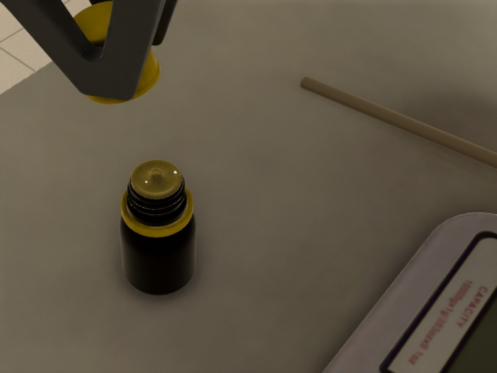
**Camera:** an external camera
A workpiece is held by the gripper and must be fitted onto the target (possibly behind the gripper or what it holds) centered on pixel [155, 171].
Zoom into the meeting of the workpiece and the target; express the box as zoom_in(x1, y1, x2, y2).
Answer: zoom_in(0, 0, 230, 230)
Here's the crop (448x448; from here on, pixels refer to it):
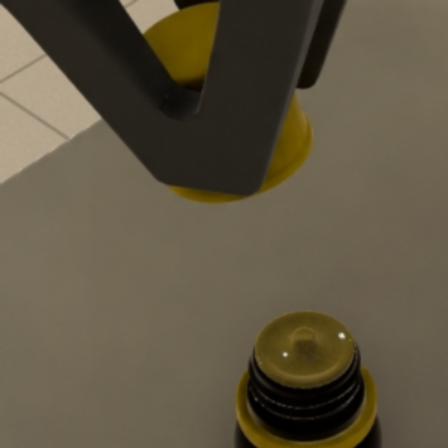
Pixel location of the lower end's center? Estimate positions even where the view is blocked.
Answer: (237,153)
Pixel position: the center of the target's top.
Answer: (304,334)
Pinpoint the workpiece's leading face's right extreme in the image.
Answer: (313,135)
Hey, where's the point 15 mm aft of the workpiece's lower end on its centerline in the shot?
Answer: (206,64)
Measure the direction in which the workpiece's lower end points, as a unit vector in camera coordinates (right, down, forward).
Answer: [0.18, 0.70, 0.69]
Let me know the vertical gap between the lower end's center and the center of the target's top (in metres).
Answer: 0.0370 m
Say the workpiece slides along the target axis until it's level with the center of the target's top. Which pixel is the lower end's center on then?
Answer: (250,330)
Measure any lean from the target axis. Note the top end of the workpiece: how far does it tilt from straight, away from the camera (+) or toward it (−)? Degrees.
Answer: 6°
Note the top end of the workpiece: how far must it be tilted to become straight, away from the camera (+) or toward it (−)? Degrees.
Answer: -6°
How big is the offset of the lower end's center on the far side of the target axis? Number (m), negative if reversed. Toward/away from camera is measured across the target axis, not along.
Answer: 0.0014
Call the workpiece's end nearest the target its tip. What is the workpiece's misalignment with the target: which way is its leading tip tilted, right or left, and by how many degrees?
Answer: Right, 13 degrees
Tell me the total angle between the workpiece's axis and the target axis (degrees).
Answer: 14°
